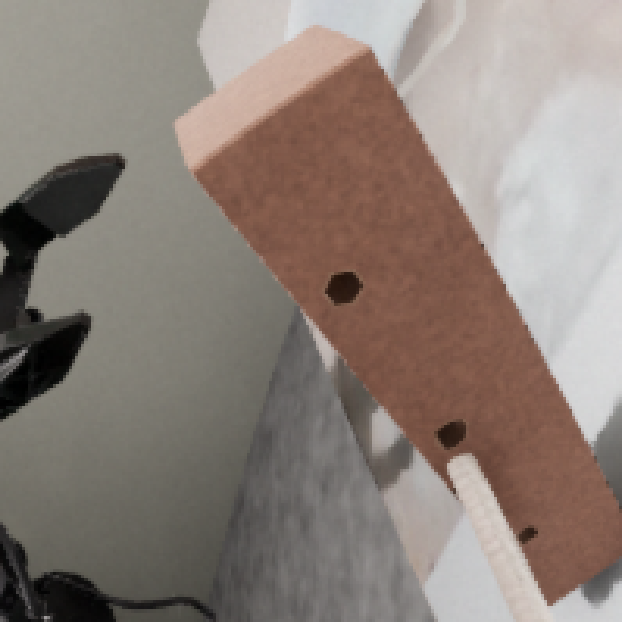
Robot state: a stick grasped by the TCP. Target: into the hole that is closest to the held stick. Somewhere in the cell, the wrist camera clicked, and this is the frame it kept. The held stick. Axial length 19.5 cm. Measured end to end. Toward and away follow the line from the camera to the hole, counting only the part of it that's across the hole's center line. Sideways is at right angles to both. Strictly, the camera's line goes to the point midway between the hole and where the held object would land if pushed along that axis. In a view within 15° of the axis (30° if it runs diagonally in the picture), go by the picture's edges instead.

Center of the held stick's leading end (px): [463, 467]
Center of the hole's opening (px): [452, 434]
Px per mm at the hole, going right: 4.6
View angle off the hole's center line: 43.9 deg
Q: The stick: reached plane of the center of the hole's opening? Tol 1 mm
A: No
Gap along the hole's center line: 8.3 mm
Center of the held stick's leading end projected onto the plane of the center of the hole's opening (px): [447, 444]
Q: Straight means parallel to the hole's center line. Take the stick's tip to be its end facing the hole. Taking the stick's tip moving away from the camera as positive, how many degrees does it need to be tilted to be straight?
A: -5.9°
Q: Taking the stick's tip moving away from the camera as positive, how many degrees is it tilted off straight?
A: 5.9°
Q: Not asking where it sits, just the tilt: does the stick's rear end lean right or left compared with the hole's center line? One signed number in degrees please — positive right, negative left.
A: -5.6
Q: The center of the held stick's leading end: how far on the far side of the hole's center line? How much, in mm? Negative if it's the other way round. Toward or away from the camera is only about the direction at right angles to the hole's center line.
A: +1.6
